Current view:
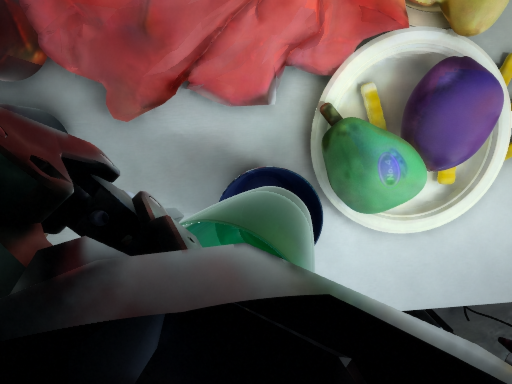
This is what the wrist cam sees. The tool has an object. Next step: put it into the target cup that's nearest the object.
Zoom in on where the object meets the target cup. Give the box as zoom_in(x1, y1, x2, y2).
zoom_in(190, 80, 380, 270)
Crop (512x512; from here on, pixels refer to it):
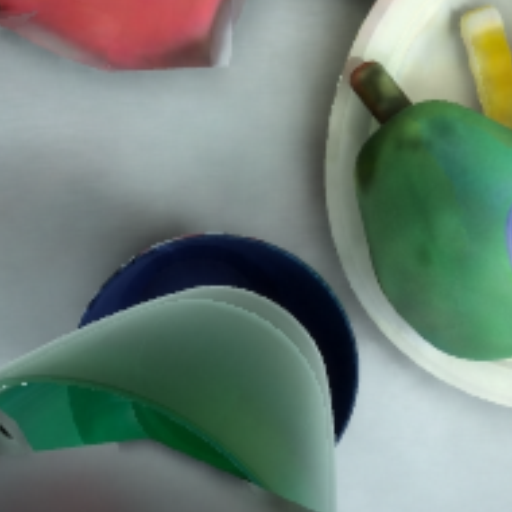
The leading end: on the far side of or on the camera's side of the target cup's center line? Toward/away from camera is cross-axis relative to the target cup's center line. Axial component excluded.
camera's side
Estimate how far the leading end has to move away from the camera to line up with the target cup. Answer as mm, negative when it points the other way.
4.0
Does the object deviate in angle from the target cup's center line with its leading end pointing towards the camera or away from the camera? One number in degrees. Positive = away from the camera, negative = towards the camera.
-5
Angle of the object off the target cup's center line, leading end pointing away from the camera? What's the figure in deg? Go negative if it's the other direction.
-5
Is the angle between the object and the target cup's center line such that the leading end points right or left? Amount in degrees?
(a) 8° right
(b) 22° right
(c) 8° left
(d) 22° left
b
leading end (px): (225, 380)
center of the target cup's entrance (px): (214, 379)
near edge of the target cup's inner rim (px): (175, 244)
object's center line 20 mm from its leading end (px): (202, 419)
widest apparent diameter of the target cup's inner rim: 282 px
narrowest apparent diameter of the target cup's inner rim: 269 px
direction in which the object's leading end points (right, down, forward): [0.31, -0.36, 0.88]
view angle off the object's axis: 31°
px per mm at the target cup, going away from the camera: 3.6
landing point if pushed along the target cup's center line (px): (220, 362)
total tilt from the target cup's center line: 23°
